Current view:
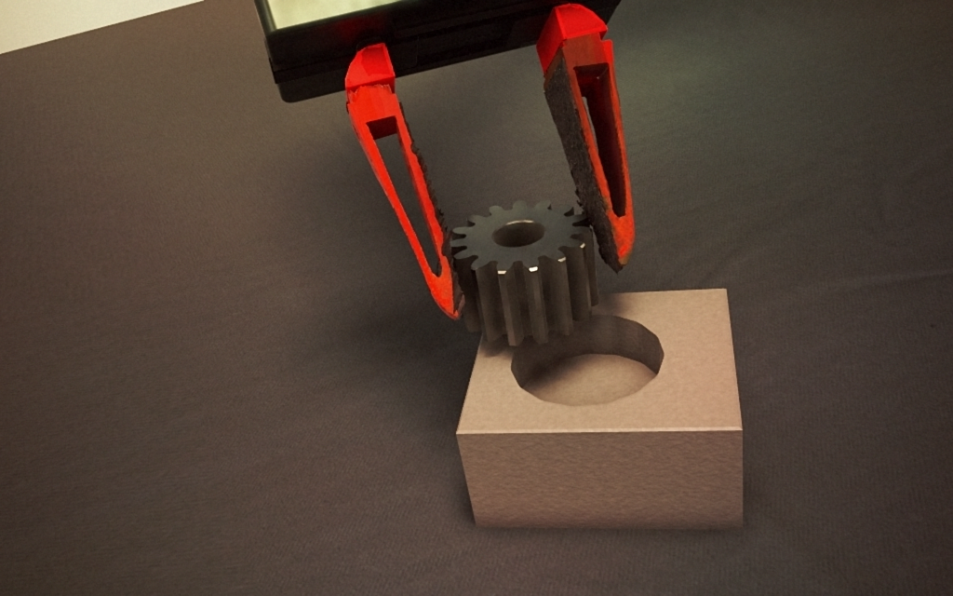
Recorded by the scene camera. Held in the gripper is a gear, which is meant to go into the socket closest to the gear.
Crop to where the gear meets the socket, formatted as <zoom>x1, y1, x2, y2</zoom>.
<zoom>350, 60, 760, 470</zoom>
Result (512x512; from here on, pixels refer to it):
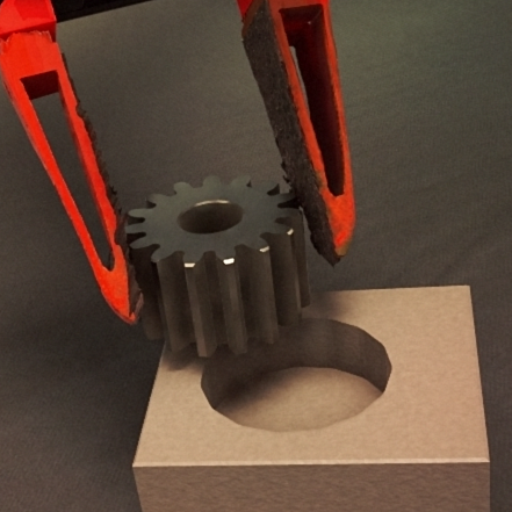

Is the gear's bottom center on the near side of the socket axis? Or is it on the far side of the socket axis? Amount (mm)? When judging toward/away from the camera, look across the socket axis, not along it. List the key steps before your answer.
Bottom at (223, 306), socket at (294, 370)
Gap along the axis ≈ 6.3 mm
Pushed straight in, it lands at (226, 327)
Its miss has a component of 51.4 px to the far side
Scale that way ≈ 2.41 px/mm
Offset = 51.4 / 2.41 = 21.3 mm
Answer: far side, 21.3 mm

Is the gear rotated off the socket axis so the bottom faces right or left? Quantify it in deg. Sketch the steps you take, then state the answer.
Bottom at (223, 306)
20 mm back along its center line: (213, 236)
If it were straight, that would be at (212, 236)
The difference has a component of 0.6 px right
At about 4.25 px/mm, that's 0.6 / 4.25 = 0.1 mm
Its top leans asin(0.1 / 20) = 0° that way
Answer: 0°
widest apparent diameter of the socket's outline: 191 px
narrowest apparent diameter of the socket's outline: 113 px
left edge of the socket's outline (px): (200, 383)
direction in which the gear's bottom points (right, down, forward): [0.15, 0.83, 0.53]
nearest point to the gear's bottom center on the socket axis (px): (292, 348)
